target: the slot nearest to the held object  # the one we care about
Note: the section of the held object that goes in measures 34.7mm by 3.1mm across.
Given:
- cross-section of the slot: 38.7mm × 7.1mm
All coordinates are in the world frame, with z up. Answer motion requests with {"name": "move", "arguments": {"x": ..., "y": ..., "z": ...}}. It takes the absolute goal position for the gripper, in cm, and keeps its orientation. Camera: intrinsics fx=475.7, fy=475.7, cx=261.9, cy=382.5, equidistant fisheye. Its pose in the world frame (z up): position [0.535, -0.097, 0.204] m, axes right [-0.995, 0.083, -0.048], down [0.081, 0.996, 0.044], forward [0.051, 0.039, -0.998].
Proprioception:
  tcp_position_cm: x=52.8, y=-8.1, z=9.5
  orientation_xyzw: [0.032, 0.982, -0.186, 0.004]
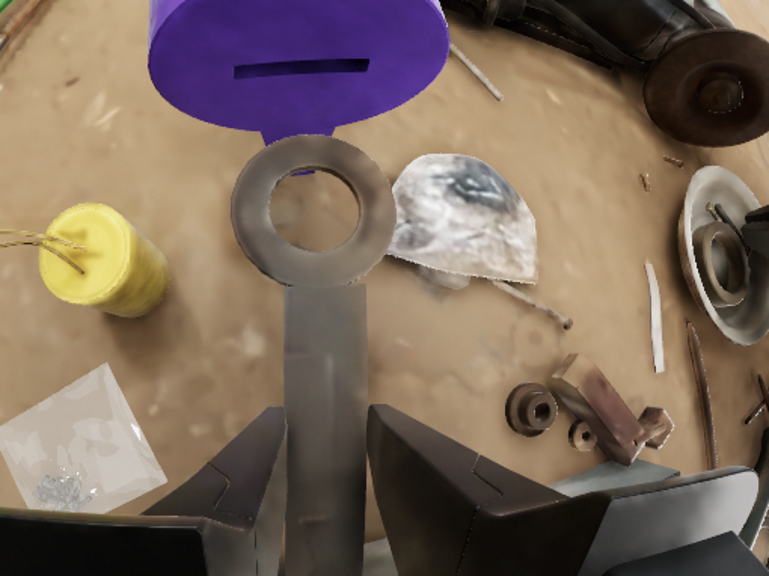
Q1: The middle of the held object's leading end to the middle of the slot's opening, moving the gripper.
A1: {"name": "move", "arguments": {"x": 52.7, "y": -10.9, "z": 8.6}}

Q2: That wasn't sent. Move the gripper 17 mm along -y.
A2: {"name": "move", "arguments": {"x": 52.8, "y": -9.8, "z": 9.5}}
